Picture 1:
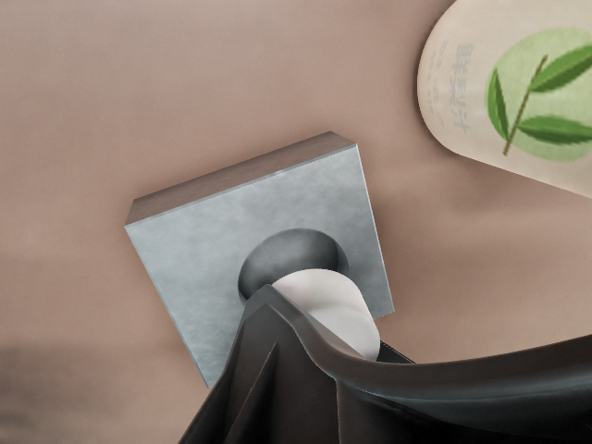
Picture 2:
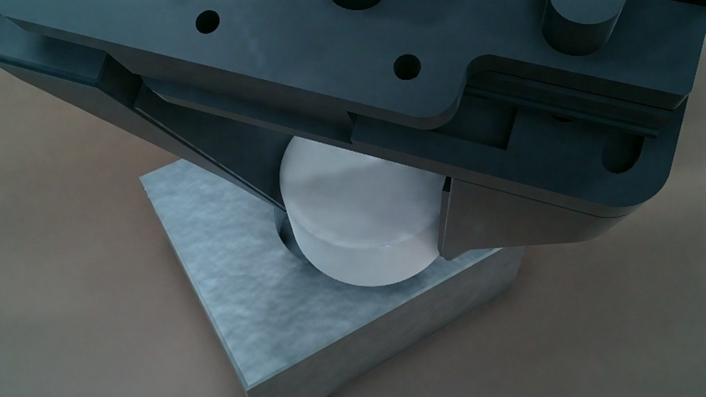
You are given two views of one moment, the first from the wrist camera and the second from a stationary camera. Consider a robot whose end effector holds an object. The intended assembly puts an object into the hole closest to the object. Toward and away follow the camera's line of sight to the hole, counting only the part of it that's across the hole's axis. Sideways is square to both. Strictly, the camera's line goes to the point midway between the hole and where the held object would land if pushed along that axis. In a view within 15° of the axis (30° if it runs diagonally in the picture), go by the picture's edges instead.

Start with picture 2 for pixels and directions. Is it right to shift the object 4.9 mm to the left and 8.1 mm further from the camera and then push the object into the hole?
No. Tilt the object's rear end 3° to the right and 8° further from the camera, pivoting on its leading end. Then make that move, and guide it straight in.
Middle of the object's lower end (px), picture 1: (309, 314)
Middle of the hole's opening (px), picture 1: (295, 281)
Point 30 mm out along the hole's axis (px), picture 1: (319, 330)
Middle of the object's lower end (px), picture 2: (372, 211)
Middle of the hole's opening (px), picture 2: (352, 207)
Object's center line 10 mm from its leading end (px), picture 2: (369, 190)
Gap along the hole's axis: 8.6 mm
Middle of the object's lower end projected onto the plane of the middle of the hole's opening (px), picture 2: (372, 231)
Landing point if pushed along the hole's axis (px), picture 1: (302, 302)
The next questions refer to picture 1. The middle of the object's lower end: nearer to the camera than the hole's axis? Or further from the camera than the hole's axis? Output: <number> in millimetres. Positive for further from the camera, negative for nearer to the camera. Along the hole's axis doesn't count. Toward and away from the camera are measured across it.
9.4
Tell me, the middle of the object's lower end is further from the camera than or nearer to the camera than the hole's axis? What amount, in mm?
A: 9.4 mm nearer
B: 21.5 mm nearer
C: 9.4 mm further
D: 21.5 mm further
C
